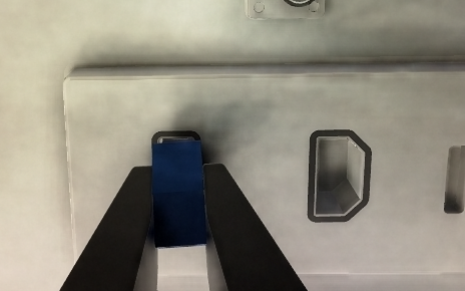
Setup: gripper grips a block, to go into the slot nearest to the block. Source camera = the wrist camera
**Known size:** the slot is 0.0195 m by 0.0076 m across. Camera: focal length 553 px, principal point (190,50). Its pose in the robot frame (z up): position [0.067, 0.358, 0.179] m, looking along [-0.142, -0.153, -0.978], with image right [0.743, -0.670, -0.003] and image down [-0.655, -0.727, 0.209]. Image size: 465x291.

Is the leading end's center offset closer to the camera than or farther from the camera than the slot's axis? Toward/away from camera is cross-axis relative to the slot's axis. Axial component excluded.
Closer
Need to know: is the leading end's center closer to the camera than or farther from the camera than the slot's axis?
Closer
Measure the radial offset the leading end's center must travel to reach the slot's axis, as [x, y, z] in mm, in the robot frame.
[-1.8, -0.7, 0.0]
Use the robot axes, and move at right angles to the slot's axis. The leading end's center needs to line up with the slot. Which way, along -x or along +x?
-x
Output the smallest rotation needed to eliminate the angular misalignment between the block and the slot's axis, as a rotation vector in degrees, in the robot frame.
[7, -8, 0]
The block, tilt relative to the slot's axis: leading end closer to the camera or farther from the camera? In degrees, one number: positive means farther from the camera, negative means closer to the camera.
11
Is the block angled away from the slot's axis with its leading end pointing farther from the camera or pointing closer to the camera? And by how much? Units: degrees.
Farther, 11 degrees
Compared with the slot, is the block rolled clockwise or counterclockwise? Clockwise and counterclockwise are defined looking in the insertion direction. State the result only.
Counterclockwise
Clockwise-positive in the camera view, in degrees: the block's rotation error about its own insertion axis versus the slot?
-3°
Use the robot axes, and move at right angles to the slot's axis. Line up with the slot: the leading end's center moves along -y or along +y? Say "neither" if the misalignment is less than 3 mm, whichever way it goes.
neither
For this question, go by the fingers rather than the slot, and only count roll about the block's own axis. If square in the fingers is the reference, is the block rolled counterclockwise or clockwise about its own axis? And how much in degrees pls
Counterclockwise, 1 degree
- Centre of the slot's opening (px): (176,178)
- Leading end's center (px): (180,180)
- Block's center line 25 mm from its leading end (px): (179,217)
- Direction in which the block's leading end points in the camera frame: [-0.01, -0.03, 1.00]
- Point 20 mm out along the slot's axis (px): (174,223)
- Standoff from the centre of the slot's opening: 4.5 mm
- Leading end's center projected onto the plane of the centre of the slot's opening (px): (180,171)
